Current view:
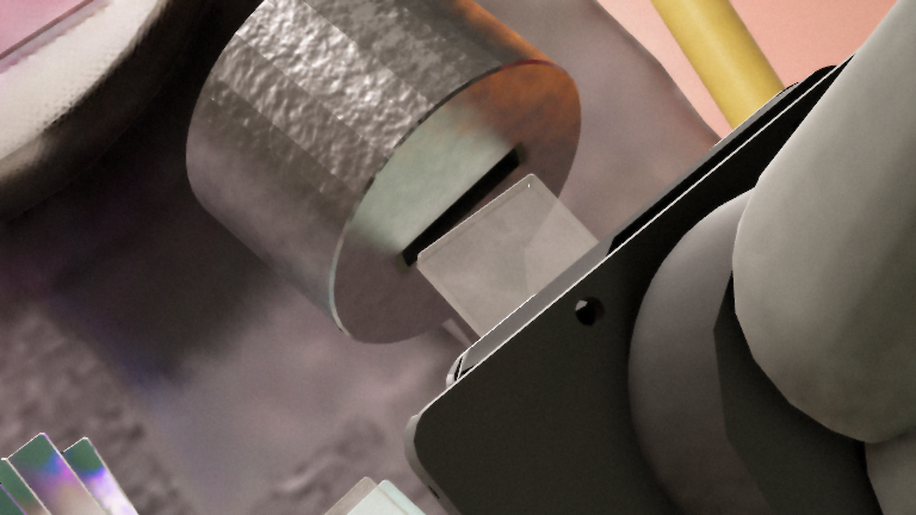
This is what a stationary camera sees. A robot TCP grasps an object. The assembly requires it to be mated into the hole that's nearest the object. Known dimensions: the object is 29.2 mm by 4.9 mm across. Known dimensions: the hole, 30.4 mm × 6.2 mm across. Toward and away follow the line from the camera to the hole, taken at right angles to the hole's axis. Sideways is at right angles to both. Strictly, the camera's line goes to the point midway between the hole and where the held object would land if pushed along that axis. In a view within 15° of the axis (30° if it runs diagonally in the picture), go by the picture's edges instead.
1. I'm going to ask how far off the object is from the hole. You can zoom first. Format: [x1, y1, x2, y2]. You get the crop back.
[340, 110, 560, 330]
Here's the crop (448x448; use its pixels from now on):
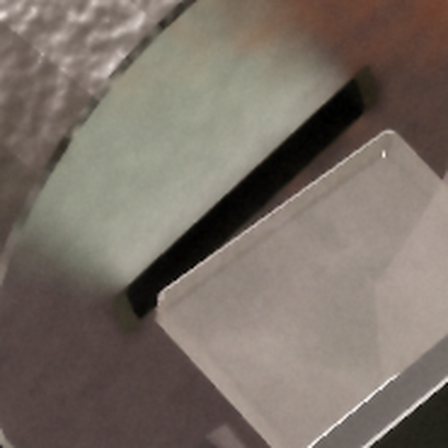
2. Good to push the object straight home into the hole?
Not yet. Tilt the object's back end 7.2° toward the top of the picture and 9.6° toward the viewer, pivoting on its leading end. Turn it 9.1° anticlockwise, as seen from its back end. Then slide it straight in.
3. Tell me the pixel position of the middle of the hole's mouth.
[247, 199]
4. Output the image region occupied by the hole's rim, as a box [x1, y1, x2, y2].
[124, 76, 366, 322]
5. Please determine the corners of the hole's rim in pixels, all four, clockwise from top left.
[124, 290], [355, 76], [366, 110], [138, 322]
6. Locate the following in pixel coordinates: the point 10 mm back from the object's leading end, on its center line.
[341, 294]
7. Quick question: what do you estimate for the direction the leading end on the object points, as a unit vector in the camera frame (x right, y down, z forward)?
[-0.65, -0.70, 0.31]
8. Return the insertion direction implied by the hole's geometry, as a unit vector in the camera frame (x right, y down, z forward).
[-0.68, -0.57, 0.47]
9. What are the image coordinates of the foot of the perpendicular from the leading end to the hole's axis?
[273, 220]
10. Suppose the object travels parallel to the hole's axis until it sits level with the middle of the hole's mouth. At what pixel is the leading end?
[245, 198]
